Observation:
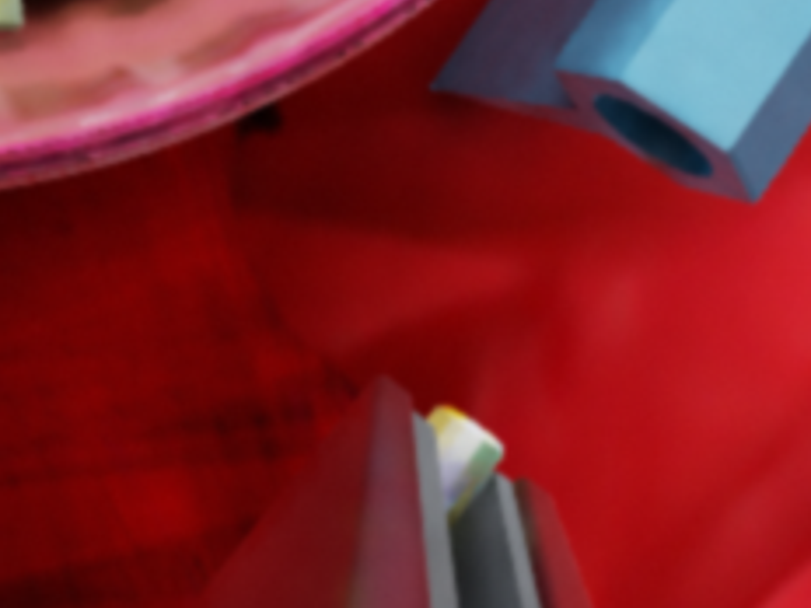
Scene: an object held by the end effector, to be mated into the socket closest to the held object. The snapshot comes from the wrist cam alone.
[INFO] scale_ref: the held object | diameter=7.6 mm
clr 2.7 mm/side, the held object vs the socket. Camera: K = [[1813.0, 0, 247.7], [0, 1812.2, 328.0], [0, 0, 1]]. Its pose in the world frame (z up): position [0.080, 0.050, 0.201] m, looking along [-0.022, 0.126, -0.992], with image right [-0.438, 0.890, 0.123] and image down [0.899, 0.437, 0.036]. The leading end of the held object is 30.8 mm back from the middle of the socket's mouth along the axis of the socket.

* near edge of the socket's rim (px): (662, 120)
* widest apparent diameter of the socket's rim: 141 px
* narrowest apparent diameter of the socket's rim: 36 px

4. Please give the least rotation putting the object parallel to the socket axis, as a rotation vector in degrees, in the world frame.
[0, -1, 0]
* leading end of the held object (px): (474, 424)

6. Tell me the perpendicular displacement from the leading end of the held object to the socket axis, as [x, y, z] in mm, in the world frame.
[-0.4, -2.2, 2.2]
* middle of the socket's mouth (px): (652, 136)
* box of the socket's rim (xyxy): [593, 94, 712, 176]

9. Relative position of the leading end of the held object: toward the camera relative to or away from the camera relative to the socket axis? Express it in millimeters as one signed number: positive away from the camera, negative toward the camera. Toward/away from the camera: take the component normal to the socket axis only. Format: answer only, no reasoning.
2.7

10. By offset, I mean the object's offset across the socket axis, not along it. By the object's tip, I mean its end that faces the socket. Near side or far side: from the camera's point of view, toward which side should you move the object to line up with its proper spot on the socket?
Near side

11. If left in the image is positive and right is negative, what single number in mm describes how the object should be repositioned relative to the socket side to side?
+1.6 mm
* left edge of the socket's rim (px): (592, 97)

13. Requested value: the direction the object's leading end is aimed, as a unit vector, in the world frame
[-0.99, 0.17, 0.03]

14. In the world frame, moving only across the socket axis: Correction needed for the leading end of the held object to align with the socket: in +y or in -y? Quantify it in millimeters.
-y, 2.2 mm
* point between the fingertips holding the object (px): (369, 556)
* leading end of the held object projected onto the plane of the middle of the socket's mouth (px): (662, 152)
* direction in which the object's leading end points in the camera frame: [0.58, -0.81, 0.02]
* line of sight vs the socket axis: 76 degrees
